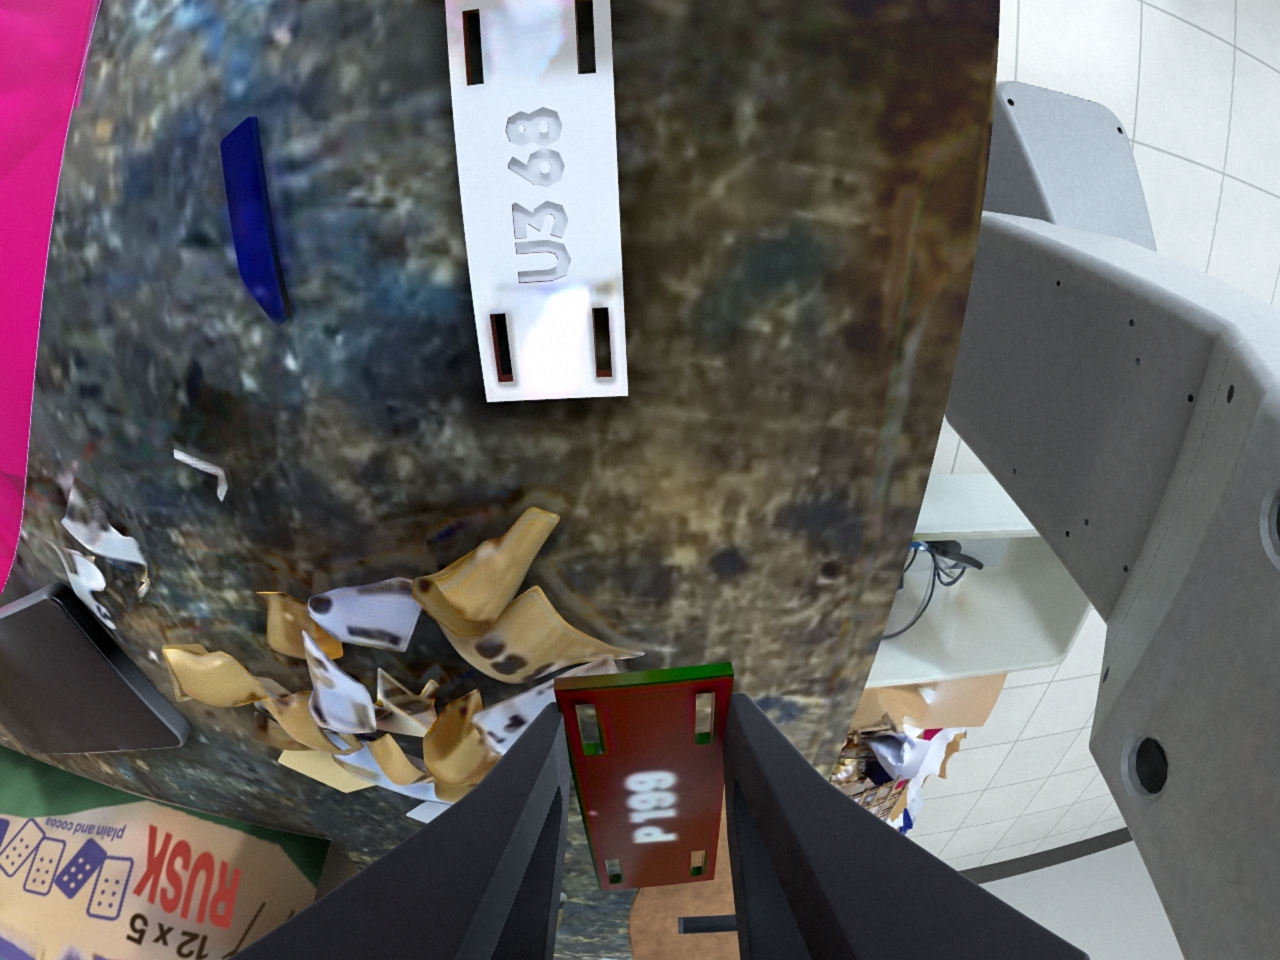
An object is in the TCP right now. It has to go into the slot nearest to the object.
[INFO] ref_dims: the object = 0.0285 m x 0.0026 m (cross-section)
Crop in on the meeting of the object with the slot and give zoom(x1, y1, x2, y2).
zoom(470, 560, 870, 960)
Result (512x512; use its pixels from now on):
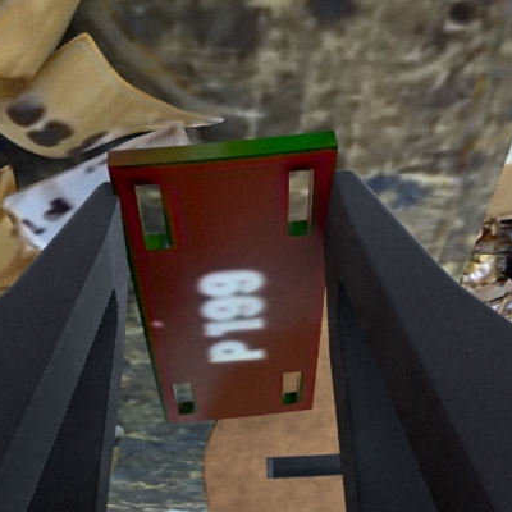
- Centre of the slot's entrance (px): (345, 464)
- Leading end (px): (238, 411)
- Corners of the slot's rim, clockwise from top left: (272, 457), (414, 447), (417, 467), (273, 477)
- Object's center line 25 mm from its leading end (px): (235, 355)
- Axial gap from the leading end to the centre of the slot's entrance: 2.31 cm
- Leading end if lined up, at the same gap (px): (352, 425)
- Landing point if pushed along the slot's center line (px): (243, 451)

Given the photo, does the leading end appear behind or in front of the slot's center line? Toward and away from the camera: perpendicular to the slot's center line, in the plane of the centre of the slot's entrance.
Behind

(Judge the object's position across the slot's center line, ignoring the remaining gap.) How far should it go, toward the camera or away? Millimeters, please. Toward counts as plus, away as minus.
+2.7 mm

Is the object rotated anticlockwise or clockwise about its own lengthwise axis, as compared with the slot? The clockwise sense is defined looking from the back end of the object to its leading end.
Anticlockwise

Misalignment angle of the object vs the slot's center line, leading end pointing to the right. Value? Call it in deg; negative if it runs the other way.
-1

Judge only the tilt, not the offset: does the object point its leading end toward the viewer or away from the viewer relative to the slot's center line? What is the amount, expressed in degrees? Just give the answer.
0 deg
